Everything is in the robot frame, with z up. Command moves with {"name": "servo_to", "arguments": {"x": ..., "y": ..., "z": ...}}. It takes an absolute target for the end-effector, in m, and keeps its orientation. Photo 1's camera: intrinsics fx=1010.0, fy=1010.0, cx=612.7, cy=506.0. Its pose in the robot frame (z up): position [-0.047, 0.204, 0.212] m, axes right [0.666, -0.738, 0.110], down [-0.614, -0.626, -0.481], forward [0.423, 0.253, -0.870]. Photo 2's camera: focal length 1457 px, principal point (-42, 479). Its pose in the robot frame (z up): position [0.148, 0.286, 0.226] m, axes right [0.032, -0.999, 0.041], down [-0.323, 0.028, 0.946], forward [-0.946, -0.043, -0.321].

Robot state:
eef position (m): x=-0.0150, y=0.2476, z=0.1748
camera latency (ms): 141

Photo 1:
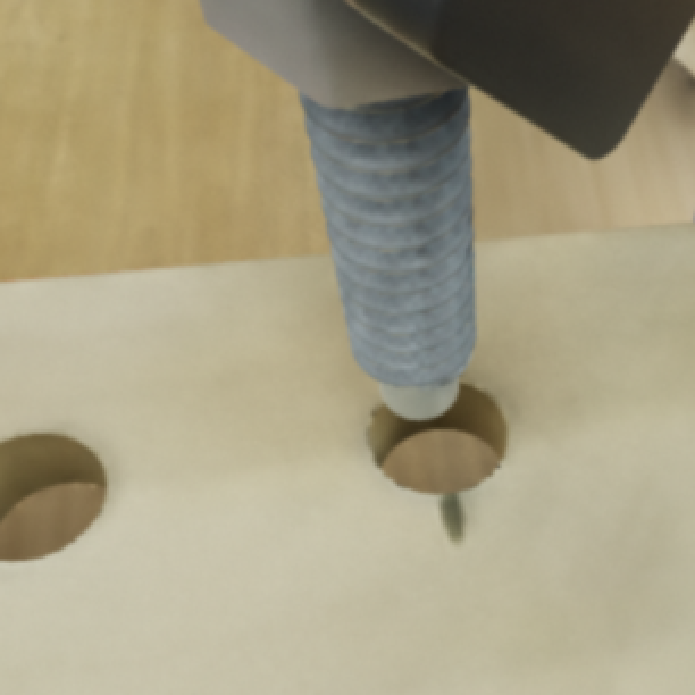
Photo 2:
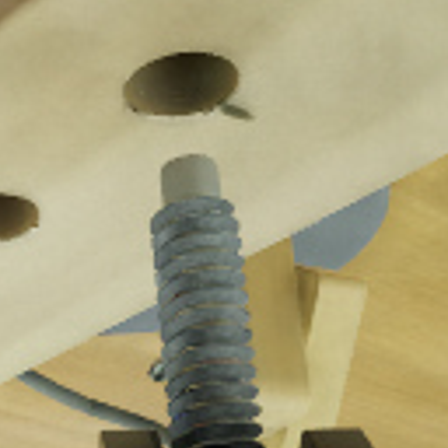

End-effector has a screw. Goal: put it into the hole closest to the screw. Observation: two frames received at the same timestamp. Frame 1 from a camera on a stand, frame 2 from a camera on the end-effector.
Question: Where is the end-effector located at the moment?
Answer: x=-0.0150, y=0.2476, z=0.1748
